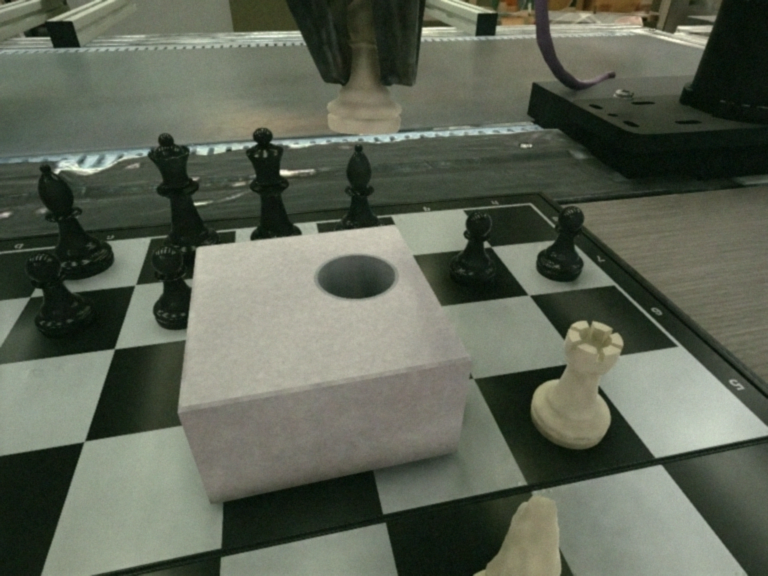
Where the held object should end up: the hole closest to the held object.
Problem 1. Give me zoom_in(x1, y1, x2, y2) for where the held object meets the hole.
zoom_in(120, 0, 520, 400)
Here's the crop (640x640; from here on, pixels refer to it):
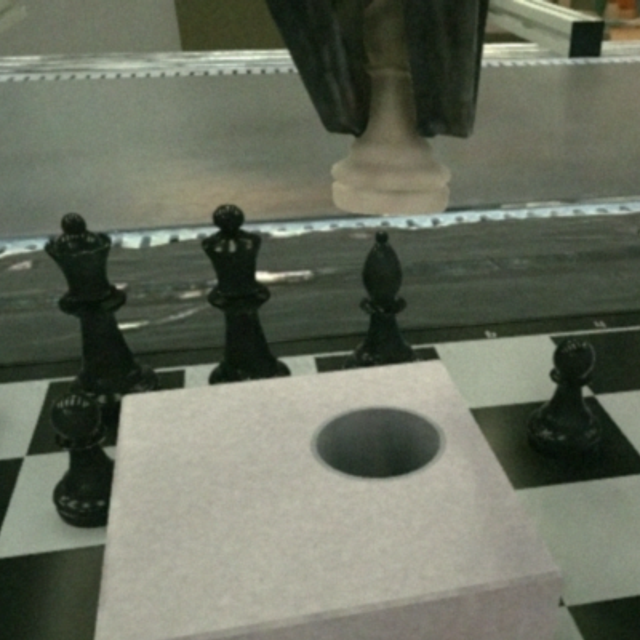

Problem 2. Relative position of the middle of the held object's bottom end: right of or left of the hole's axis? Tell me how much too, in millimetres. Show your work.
Leading end at (390, 207), hole at (378, 441)
Gap along the axis ≈ 31.9 mm
Pushed straight in, it lands at (393, 406)
Its miss has a component of 15.7 px right
Scale that way ≈ 6.47 px/mm
Offset = 15.7 / 6.47 = 2.4 mm
So: Right, 2.4 mm

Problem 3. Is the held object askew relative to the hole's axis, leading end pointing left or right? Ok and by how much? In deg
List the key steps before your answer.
Leading end at (390, 207)
20 mm back along its center line: (394, 40)
If it were straight, that would be at (388, 41)
The difference has a component of 6.2 px right
At about 8.14 px/mm, that's 6.2 / 8.14 = 0.8 mm
Its tail end leans asin(0.8 / 20) = 2° that way, so its leading end points left
So: Left, 2°

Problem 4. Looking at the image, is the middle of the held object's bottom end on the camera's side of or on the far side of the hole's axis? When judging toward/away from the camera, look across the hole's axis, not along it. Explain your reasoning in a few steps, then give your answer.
Leading end at (390, 207), hole at (378, 441)
Gap along the axis ≈ 31.9 mm
Pushed straight in, it lands at (393, 406)
Its miss has a component of 33.8 px away from the camera
Scale that way ≈ 3.51 px/mm
Offset = 33.8 / 3.51 = 9.6 mm
So: Far side

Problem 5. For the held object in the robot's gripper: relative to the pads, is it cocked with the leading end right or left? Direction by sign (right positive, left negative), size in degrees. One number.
-3

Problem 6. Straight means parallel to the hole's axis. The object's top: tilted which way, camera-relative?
Away from the camera.

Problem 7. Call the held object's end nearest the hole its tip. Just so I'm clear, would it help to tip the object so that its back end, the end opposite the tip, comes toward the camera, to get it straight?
Yes
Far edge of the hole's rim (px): (378, 408)
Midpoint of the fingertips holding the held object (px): (385, 124)
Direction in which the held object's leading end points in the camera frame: [-0.04, 0.90, 0.44]
